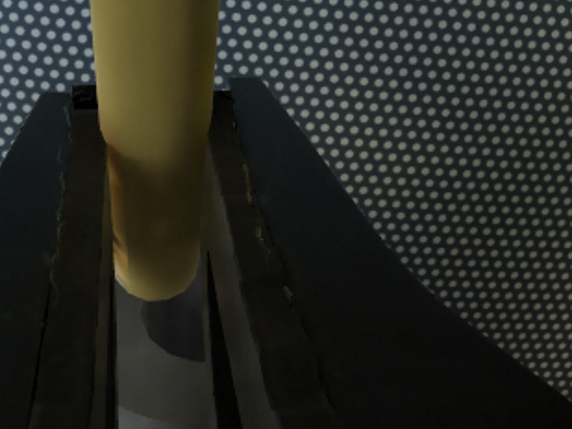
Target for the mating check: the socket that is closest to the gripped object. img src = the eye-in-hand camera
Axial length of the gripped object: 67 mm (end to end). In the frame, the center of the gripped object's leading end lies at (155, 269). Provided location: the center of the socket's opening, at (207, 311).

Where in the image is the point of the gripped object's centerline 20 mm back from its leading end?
(154, 178)

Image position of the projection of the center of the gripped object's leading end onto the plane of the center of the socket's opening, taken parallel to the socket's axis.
(156, 311)

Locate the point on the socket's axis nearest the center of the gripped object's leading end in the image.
(207, 269)

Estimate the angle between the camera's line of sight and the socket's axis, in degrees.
43

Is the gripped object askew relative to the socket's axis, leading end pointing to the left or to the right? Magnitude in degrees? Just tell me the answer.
1° left

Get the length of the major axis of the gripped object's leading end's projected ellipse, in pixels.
79

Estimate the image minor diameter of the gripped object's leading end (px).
70

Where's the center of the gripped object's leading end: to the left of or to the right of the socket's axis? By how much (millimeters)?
4.8 mm left

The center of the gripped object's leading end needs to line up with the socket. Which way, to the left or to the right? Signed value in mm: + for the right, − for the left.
4.8

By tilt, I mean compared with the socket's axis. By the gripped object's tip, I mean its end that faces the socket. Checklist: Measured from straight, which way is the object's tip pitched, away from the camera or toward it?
The tip is pitched 24° away from the camera.

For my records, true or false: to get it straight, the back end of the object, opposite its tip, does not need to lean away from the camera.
False

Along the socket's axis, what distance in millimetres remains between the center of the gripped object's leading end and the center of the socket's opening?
5.9 mm
